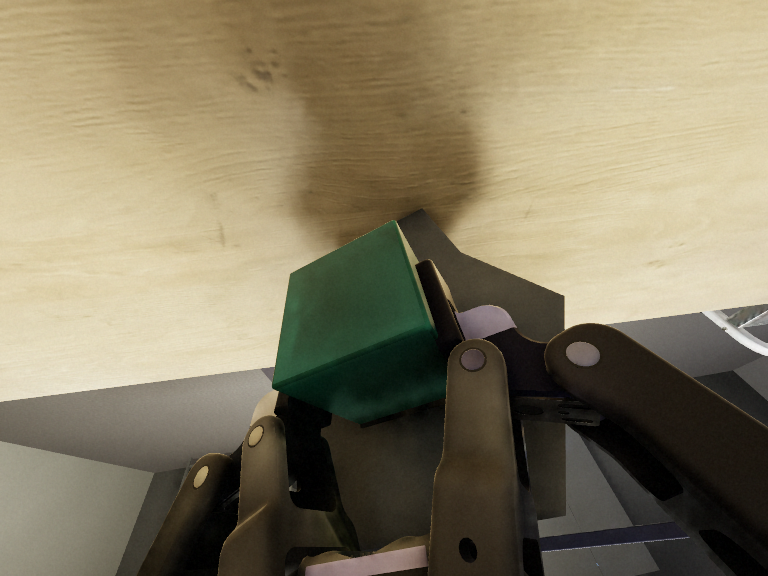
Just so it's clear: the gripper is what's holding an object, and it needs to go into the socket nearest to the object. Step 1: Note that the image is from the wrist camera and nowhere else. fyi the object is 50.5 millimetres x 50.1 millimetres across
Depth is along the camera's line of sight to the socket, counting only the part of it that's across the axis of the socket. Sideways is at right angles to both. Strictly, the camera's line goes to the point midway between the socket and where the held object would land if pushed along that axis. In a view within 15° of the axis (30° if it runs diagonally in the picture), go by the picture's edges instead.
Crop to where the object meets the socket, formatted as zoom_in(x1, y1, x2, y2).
zoom_in(290, 210, 540, 460)
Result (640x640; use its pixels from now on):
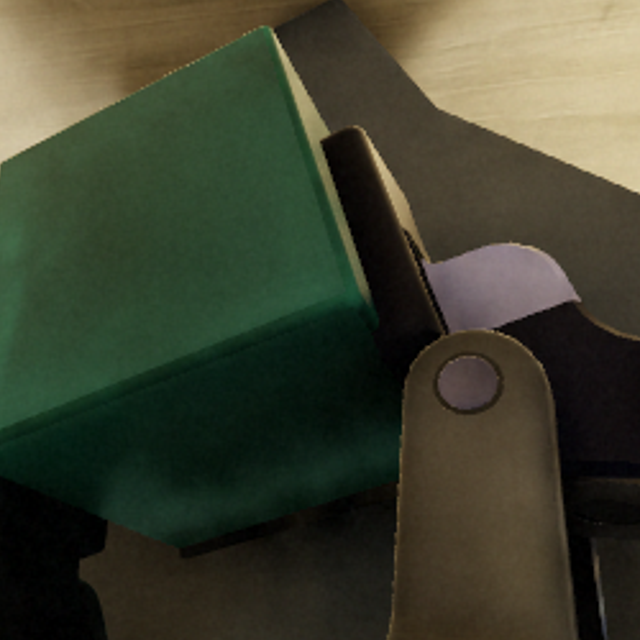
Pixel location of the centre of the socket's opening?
x=291, y=370
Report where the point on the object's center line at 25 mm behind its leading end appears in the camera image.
x=220, y=302
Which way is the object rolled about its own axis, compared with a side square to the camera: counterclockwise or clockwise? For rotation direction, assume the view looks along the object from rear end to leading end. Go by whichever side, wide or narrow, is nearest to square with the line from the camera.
clockwise
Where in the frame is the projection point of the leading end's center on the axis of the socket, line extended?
x=271, y=351
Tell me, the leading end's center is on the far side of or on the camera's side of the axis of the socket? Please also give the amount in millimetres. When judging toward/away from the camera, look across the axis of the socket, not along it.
4.3 mm to the camera's side
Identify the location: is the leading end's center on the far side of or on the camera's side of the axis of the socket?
camera's side
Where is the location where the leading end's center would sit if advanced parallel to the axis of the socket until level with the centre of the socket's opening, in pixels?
x=304, y=384
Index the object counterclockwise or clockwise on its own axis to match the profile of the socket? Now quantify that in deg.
1° clockwise
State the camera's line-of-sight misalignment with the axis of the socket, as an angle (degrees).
32
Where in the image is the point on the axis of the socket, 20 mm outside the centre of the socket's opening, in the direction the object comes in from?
x=246, y=326
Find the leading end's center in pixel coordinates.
x=285, y=366
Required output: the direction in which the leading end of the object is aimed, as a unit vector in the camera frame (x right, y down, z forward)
[0.45, 0.57, 0.69]
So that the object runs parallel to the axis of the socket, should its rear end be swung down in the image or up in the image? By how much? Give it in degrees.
0°
